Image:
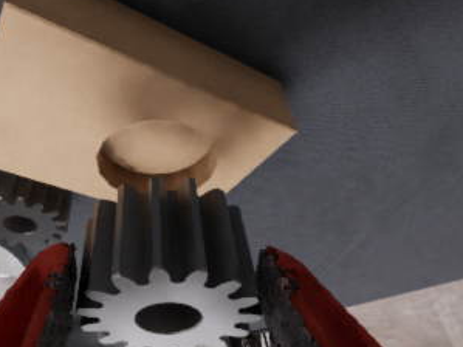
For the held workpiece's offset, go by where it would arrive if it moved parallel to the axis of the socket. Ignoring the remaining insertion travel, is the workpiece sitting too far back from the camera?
No.

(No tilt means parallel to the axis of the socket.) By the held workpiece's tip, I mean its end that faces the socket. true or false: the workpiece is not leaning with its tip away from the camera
false

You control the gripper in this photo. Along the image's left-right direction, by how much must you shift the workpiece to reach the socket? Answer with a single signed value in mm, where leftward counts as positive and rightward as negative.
+1.9 mm
